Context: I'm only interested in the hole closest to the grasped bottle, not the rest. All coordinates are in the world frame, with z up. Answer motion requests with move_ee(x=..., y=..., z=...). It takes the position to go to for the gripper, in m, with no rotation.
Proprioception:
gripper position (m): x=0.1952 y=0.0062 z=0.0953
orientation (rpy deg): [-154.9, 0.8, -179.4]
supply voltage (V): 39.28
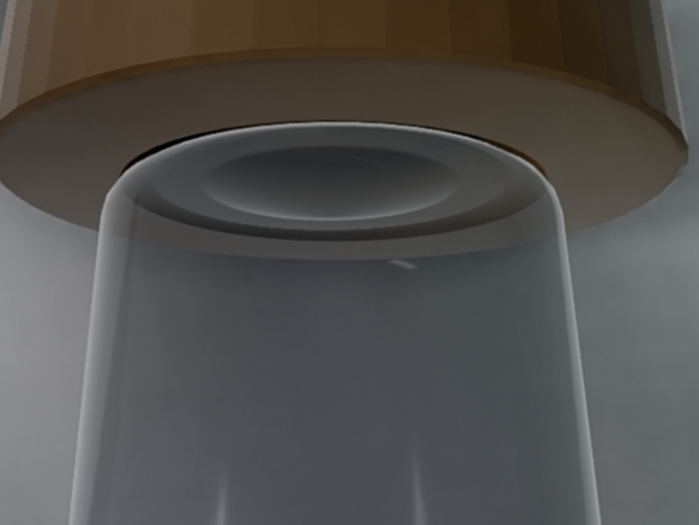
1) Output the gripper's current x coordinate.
0.1952 m
